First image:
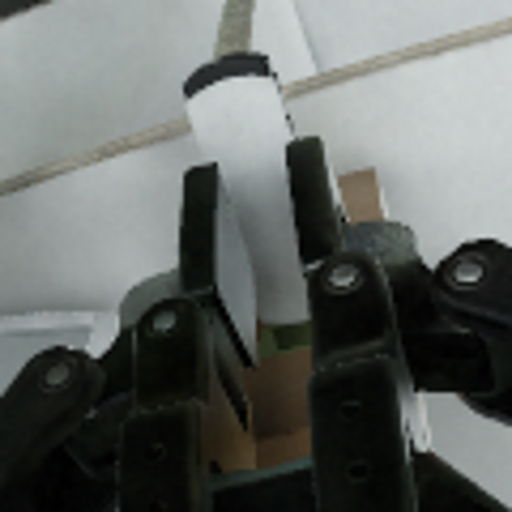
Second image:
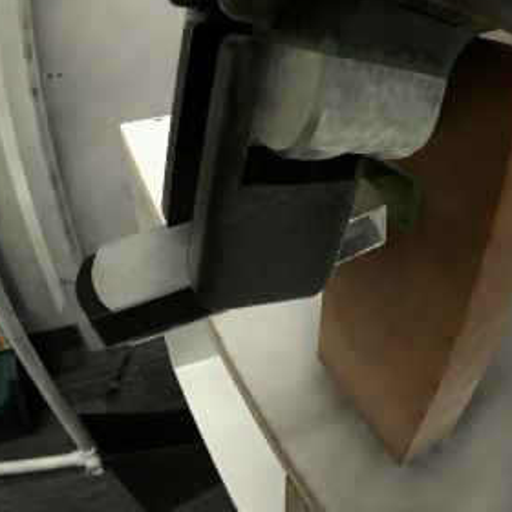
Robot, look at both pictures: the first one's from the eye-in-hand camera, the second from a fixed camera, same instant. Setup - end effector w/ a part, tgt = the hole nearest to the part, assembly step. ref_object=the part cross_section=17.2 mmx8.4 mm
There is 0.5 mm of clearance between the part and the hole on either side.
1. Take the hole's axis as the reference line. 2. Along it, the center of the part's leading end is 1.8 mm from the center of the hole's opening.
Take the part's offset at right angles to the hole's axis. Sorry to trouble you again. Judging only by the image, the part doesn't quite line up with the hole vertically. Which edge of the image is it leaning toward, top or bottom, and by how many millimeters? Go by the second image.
Bottom, 2 mm
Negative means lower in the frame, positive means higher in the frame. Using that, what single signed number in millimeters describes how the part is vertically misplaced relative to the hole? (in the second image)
-2 mm
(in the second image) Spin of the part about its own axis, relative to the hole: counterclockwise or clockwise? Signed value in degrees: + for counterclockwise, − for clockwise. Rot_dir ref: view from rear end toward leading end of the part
0
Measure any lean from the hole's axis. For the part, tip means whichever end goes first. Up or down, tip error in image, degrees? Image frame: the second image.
Up 6°
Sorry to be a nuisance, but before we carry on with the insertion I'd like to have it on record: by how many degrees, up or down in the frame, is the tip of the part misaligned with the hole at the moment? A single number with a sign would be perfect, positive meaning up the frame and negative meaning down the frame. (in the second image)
+6°
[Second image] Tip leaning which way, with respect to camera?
Toward the camera.
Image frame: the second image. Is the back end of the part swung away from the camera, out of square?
Yes
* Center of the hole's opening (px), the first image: (313, 330)
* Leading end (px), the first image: (307, 319)
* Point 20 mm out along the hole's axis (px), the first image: (284, 247)
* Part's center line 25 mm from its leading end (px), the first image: (271, 207)
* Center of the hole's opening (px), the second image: (379, 183)
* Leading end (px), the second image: (373, 195)
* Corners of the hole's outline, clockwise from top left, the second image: (354, 144), (413, 181), (406, 227), (351, 185)
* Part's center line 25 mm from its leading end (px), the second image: (254, 242)
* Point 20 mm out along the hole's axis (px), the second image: (287, 208)
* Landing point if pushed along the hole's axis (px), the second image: (380, 193)
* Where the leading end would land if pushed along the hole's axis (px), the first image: (309, 326)
